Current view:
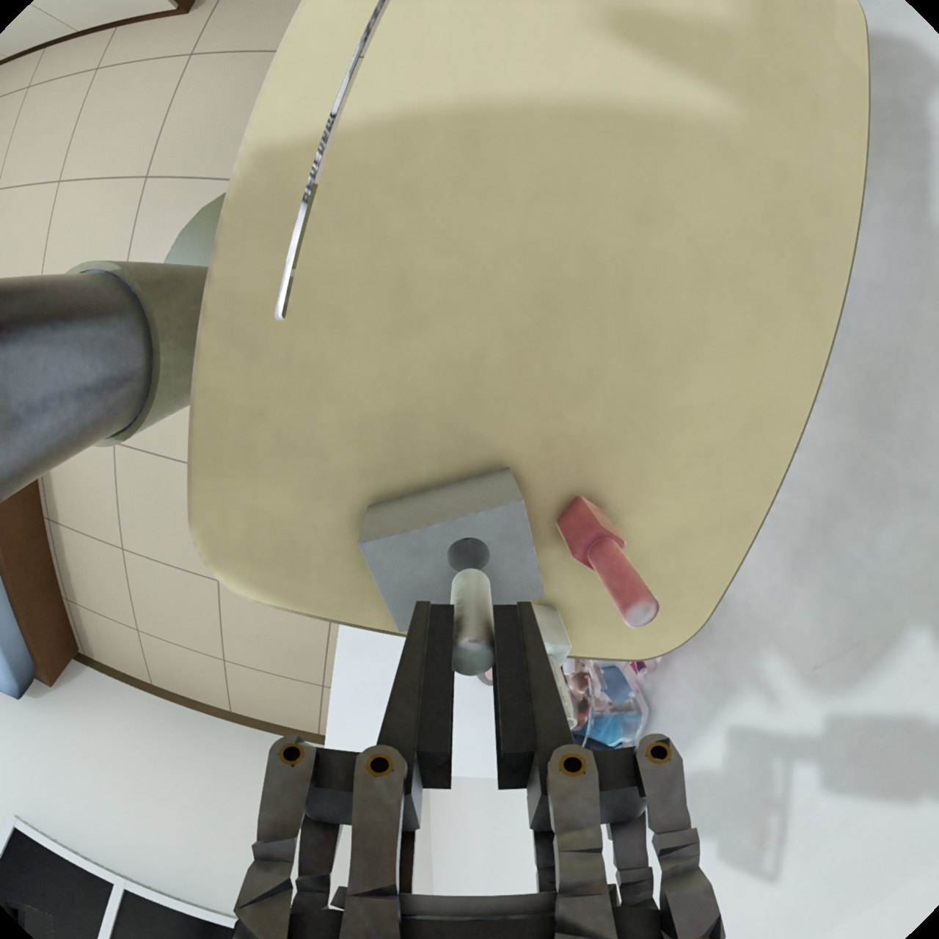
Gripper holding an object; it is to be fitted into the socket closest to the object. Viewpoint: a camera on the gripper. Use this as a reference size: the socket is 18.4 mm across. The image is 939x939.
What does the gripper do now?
Tilt the object's tail end 2.6° to the right and 8.3° further from the camera, pivoting on its leading end. Then slide it straight in.
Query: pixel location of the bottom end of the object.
(471,583)
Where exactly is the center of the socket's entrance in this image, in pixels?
(468,555)
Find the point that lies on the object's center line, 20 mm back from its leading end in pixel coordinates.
(472,610)
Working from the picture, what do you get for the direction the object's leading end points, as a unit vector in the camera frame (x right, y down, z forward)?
[-0.02, -0.24, 0.97]
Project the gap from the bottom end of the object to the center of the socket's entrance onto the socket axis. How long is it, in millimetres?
19.4 mm
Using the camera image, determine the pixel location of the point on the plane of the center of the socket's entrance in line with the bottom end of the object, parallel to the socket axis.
(467,557)
